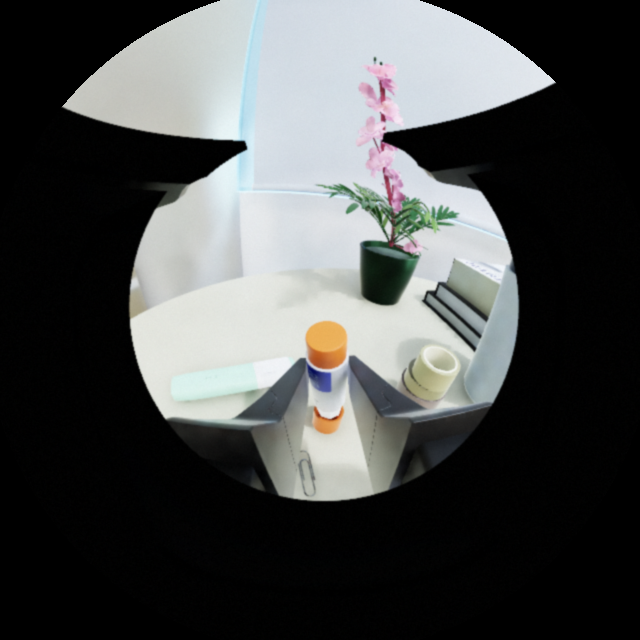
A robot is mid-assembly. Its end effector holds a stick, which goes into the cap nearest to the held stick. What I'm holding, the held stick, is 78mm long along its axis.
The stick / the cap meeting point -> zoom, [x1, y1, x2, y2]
[260, 330, 370, 440]
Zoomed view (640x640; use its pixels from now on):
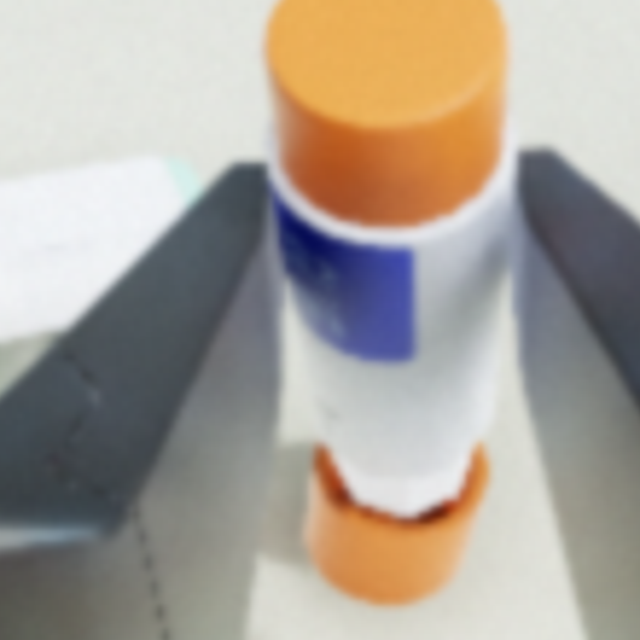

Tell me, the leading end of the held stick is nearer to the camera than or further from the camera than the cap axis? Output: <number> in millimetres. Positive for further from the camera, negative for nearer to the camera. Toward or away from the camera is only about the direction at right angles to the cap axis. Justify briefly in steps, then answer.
Leading end at (403, 453), cap at (402, 463)
Gap along the axis ≈ 2.5 mm
Pushed straight in, it lands at (401, 465)
Its miss has a component of 1.5 px nearer to the camera
Scale that way ≈ 6.6 px/mm
Offset = 1.5 / 6.6 = 0.2 mm
=> -0.2

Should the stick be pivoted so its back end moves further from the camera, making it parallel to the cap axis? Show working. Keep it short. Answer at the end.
If it were straight, the stick would be seen about 35° from end-on
It's seen about 23° from end-on
Its back end leans 35 - 23 = 12° nearer to the camera, so its leading end points further from the camera
=> Yes

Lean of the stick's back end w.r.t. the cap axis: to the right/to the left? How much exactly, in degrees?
5° left

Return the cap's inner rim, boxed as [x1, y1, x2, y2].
[327, 404, 476, 526]

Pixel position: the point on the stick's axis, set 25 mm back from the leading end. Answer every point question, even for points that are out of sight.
(400, 361)

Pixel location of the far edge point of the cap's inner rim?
(414, 406)

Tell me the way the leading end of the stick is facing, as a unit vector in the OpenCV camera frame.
[0.05, 0.71, 0.71]

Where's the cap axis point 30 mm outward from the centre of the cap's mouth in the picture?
(434, 306)

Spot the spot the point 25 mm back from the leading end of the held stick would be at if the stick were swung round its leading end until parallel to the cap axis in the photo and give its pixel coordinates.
(431, 323)
